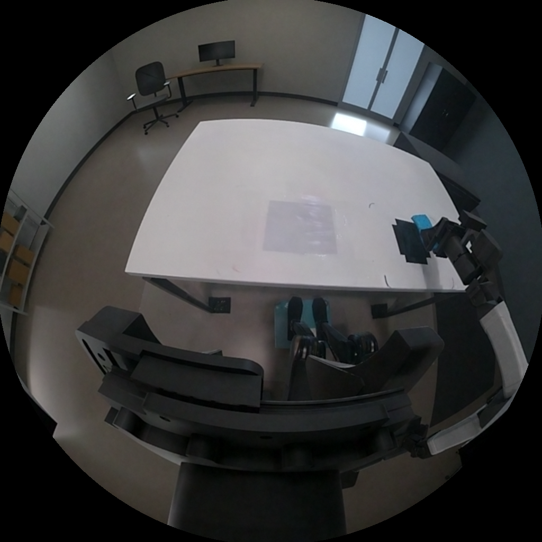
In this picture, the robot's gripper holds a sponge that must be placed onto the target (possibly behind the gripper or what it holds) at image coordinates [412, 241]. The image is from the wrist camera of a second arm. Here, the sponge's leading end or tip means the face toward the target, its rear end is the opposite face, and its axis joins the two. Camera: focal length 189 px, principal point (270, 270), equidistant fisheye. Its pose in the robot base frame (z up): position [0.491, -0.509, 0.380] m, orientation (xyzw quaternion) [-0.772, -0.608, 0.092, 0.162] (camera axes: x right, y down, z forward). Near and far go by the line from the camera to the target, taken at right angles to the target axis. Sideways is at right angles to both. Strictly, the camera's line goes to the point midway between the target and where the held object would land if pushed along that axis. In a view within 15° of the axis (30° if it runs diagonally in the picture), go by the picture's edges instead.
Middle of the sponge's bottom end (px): (425, 233)
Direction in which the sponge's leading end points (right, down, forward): [-0.06, 0.36, 0.93]
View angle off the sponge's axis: 59°
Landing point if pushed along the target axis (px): (413, 243)
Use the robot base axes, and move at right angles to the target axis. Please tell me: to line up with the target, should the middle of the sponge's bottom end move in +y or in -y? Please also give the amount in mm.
Hard to tell from this view: somewhere between 8.0 mm -y and 15.0 mm +y. I'd look again from closer, or from another side.
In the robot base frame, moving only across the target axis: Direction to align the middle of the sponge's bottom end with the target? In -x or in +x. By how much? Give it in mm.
Can't tell exactly from this view: somewhere between 16.0 mm -x and 2.0 mm -x. I'd look again from closer, or from another side.
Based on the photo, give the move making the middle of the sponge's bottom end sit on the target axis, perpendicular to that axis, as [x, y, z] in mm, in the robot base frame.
[-7.4, 4.3, 0.0]
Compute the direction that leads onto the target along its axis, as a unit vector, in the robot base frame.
[0.00, 0.00, -1.00]
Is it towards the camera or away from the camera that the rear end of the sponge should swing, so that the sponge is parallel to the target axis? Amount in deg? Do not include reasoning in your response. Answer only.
0°
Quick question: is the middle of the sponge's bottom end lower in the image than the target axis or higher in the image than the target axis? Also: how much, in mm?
Unclear from this view: probably between 1.0 mm higher and 13.0 mm lower. A closer look or another angle would help.
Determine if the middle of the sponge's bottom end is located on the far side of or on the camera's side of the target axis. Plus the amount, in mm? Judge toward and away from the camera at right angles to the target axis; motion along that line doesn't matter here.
Unclear from this view: probably between 22.0 mm to the camera's side and 3.0 mm to the far side. A closer look or another angle would help.
